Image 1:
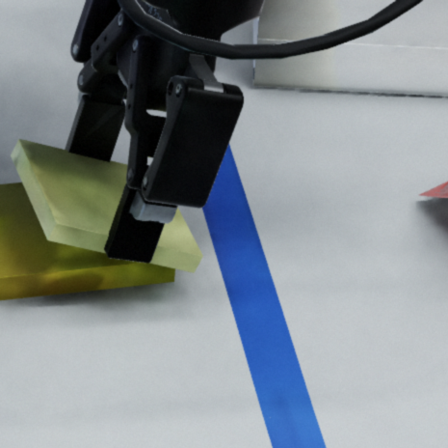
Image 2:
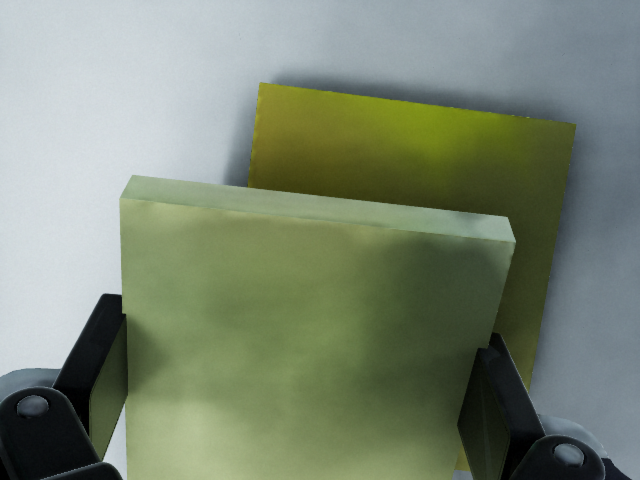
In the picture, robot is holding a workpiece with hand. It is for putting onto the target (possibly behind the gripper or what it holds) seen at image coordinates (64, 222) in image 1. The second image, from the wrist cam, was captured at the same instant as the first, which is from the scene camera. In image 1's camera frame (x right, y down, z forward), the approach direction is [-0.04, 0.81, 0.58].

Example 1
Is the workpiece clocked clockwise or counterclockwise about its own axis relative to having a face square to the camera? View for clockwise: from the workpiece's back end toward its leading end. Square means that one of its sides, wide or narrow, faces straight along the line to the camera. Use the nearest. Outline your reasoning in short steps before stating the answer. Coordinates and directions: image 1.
Across its leading end, its midline runs from (28, 196) to (172, 230)
Square to the camera, that would run from (27, 179) to (174, 247)
So it's rolled about 26° counterclockwise
Answer: Counterclockwise
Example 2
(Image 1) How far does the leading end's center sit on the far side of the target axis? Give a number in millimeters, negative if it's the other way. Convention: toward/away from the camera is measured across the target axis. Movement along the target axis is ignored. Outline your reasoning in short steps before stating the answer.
Image 1: leading end at (101, 213), target at (64, 222)
Image 2: leading end at (303, 345), target at (391, 287)
Let g be the gap along the axis, d the offset away from image 1's camera, and s the offset to the right in image 1
s ≈ 17.0 mm
In image 1 it looks 5.0 mm out along the axis: 0.83 g + 0.56 d = 5.0
In image 2 it looks -23.3 mm across the axis (right is positive): 0.71 d - 0.7 s = -23.3
Solving: g = 16.9 mm, d = -16.1 mm
Answer: -16.1
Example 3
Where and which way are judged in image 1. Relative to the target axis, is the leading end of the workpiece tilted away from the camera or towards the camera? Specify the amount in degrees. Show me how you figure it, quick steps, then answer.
Leading end at (101, 213)
10 mm back along its center line: (109, 196)
If it were straight, that would be at (102, 196)
The difference has a component of 1.6 px away from the camera
At about 1.19 px/mm, that's 1.6 / 1.19 = 1.3 mm
Its back end leans asin(1.3 / 10) = 7° that way, so its leading end points towards the camera
Answer: Towards, 7°
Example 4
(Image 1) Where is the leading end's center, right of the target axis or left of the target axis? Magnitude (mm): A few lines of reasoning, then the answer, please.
Leading end at (101, 213), target at (64, 222)
Gap along the axis ≈ 16.9 mm
Pushed straight on, it lands at (99, 243)
Its miss has a component of 35.9 px right
Scale that way ≈ 2.1 px/mm
Offset = 35.9 / 2.1 = 17.1 mm
Answer: Right, 17.1 mm
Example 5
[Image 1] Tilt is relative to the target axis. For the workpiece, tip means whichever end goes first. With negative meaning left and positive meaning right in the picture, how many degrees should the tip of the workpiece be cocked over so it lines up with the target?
20°
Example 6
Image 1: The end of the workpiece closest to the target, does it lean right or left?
It leans left.
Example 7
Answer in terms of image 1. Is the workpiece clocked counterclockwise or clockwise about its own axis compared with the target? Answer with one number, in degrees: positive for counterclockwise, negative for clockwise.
0
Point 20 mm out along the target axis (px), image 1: (66, 188)
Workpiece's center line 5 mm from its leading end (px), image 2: (303, 359)
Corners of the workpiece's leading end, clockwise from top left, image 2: (131, 174), (512, 217), (439, 479), (133, 450)
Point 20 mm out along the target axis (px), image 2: (399, 305)
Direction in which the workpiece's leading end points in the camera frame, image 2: [0.01, -0.50, 0.87]
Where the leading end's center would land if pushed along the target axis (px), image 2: (305, 325)
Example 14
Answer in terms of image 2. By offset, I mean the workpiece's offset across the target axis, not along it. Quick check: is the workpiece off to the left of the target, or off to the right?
It's off to the left.
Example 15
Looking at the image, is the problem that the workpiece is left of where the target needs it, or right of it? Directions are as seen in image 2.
It's left of it.
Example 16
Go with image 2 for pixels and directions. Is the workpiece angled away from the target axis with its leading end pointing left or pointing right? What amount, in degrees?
0°
